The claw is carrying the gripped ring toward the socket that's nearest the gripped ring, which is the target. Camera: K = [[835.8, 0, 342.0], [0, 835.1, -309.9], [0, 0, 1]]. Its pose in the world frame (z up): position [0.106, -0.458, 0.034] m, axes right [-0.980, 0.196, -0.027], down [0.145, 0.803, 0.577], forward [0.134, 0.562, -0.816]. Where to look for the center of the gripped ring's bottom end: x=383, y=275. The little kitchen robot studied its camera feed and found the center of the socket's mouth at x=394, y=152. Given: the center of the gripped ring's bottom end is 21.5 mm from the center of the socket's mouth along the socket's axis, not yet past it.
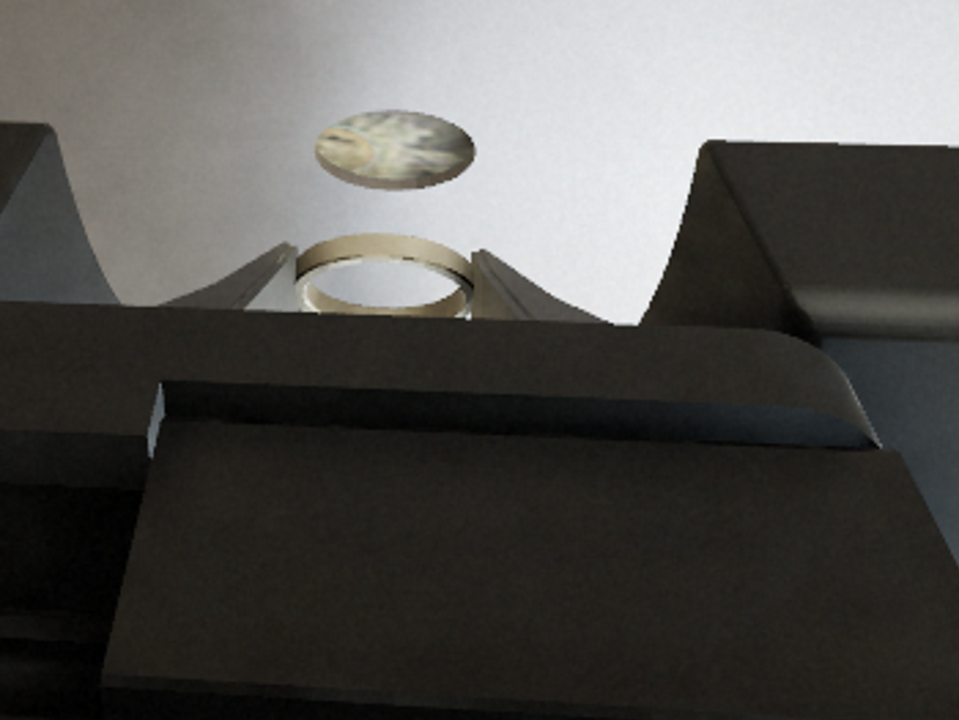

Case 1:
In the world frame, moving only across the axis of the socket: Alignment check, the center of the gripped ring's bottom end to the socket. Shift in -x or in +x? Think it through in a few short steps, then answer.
Move right ≈ 2.3 mm, along [-0.99, 0.16, 0.00]
Move away from the camera ≈ 3.7 mm, along [0.16, 0.99, 0.00]
x: 2.3 × -0.99 + 3.7 × 0.16 = -1.7 mm
=> -x

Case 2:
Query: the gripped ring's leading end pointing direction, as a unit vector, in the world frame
[-0.01, 0.02, -1.00]

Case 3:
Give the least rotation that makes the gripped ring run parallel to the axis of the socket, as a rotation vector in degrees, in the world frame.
[-1, -1, 0]

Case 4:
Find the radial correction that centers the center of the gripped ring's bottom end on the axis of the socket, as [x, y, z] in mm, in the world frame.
[-1.7, 4.0, 0.0]

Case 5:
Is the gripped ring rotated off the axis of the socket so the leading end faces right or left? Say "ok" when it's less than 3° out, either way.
ok

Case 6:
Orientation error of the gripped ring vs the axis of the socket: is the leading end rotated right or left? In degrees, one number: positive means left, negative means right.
-1

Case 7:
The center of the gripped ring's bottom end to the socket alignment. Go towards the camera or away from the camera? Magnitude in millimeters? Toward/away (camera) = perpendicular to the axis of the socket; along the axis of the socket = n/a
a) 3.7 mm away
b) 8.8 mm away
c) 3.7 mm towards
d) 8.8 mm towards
a

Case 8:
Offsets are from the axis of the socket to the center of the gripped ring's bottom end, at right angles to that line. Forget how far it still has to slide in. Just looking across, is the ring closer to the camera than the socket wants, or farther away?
closer

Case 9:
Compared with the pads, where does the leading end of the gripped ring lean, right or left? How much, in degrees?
Hard to tell from this view: probably between 8° left and 24° right. A closer look or another angle would help.

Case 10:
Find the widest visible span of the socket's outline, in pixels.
162 px

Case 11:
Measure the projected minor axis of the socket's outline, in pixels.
80 px

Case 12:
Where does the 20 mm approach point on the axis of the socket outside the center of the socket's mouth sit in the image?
x=397, y=274

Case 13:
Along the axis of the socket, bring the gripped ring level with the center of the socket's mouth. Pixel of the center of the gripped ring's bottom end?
x=382, y=142
